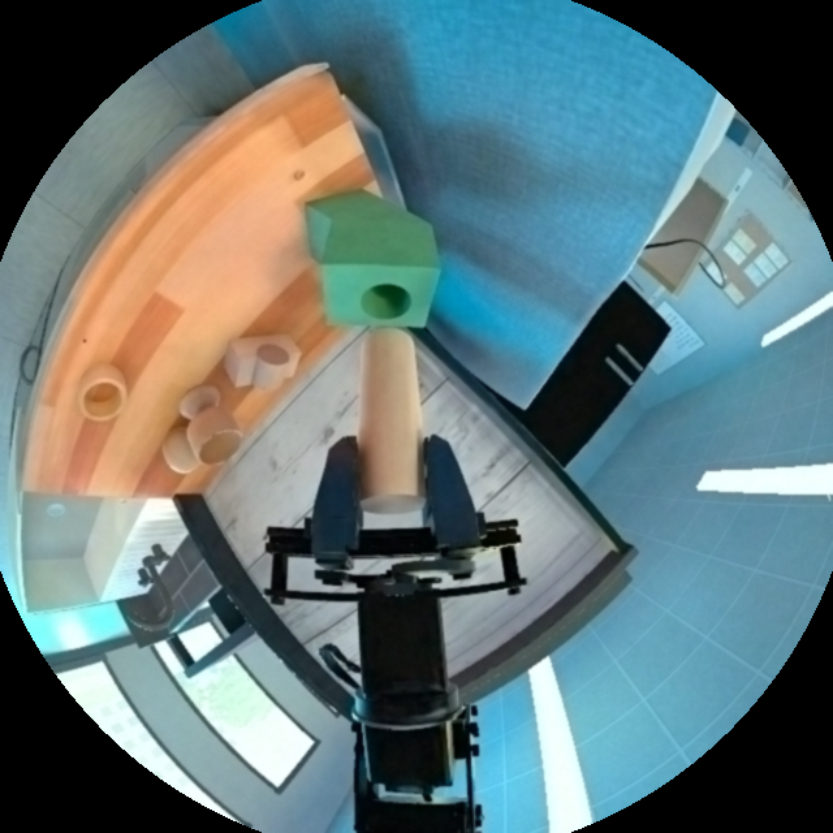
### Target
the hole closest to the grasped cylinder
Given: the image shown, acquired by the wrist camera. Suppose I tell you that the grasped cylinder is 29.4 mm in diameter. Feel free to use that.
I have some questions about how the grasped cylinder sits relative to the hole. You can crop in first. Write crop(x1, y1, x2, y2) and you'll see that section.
crop(200, 230, 500, 530)
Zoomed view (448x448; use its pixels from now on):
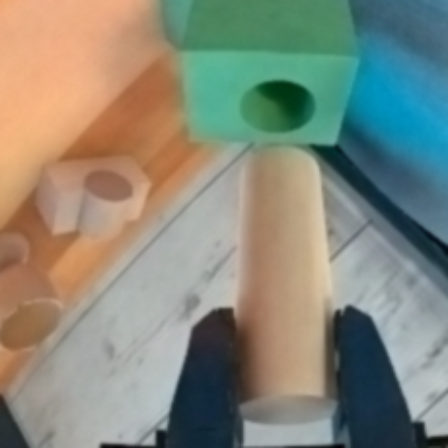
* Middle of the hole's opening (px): [277, 108]
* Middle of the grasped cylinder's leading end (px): [280, 175]
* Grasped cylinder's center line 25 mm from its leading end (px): [281, 226]
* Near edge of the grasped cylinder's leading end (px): [280, 145]
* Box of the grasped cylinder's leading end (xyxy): [241, 145, 319, 201]
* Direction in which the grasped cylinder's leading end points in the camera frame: [-0.08, -0.84, 0.54]
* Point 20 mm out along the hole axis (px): [278, 146]
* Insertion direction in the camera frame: [-0.07, -0.92, 0.39]
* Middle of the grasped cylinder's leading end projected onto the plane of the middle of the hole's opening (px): [279, 121]
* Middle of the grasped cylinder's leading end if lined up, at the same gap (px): [278, 161]

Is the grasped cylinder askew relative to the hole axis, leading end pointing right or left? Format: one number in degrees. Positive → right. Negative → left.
0.0

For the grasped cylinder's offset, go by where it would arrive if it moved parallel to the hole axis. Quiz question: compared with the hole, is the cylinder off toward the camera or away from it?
Away from it

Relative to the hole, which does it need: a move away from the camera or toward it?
toward

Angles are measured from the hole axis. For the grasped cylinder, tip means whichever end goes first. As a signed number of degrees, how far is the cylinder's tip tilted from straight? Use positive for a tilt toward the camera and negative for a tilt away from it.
-9.4°

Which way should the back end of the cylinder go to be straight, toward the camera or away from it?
Away from the camera, by 9.4°.

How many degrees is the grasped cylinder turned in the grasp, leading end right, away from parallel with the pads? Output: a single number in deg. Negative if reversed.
-0.5
